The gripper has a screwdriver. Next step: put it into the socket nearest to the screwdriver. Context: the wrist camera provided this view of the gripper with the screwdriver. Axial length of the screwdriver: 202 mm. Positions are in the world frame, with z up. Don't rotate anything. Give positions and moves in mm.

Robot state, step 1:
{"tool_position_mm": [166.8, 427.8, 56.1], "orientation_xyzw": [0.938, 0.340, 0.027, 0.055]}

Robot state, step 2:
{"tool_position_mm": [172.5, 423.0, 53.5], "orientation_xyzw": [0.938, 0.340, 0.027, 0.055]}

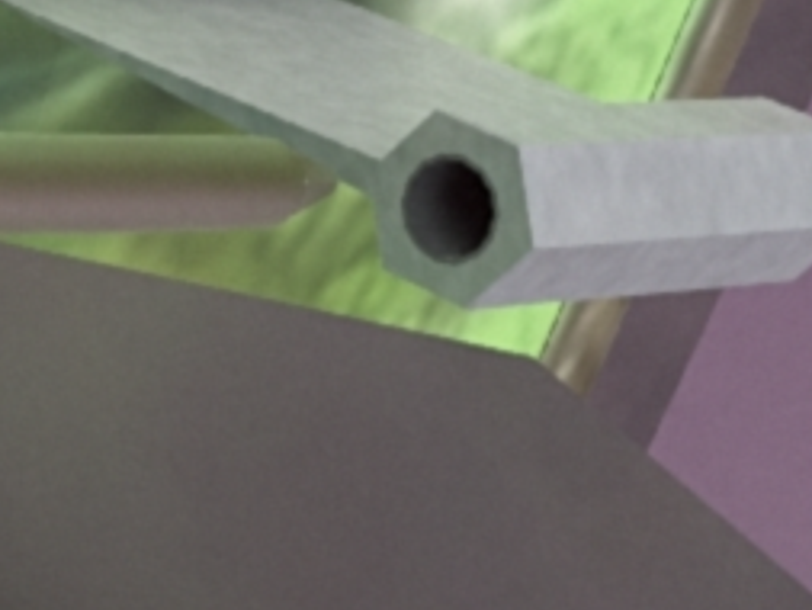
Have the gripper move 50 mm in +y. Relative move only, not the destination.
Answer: [0.0, 50.0, 0.0]
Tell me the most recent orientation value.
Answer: [0.938, 0.340, 0.027, 0.055]
